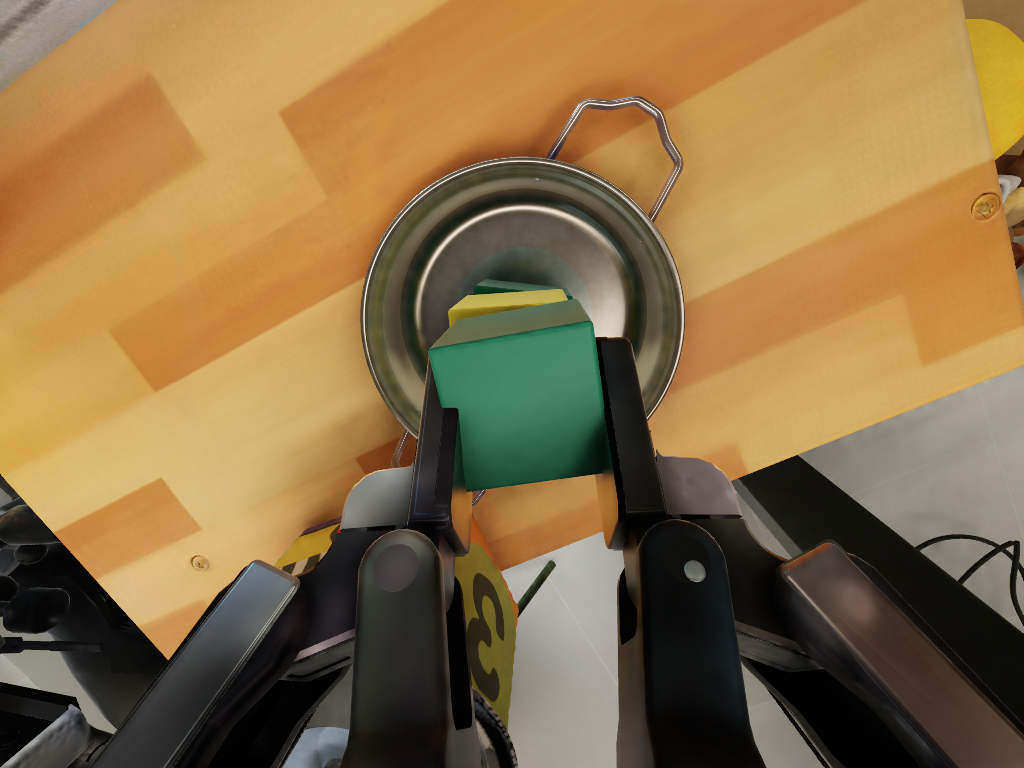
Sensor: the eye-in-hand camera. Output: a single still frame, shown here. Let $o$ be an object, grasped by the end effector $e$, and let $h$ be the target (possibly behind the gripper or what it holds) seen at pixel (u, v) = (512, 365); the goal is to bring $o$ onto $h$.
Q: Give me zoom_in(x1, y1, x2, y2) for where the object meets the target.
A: zoom_in(410, 250, 660, 500)
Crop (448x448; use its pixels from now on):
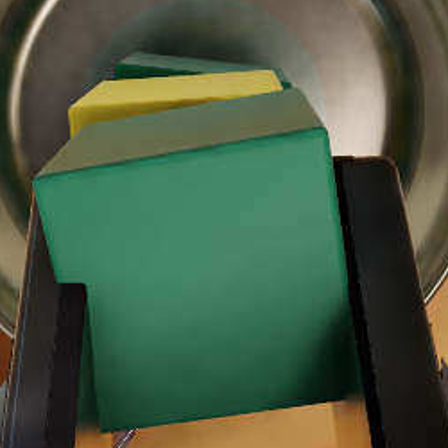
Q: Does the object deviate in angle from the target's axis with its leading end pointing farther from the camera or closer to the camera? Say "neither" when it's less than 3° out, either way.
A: neither
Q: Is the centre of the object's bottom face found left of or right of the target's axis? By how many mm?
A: 3.4 mm right
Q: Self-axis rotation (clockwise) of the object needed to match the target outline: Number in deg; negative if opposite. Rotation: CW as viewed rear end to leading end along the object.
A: 6
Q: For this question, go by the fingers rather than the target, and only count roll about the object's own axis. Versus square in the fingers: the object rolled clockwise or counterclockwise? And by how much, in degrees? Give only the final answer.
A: 7° counterclockwise
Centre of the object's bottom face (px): [208, 212]
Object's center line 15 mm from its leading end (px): [205, 247]
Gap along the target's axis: 1.2 mm
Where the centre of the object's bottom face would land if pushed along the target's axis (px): [208, 209]
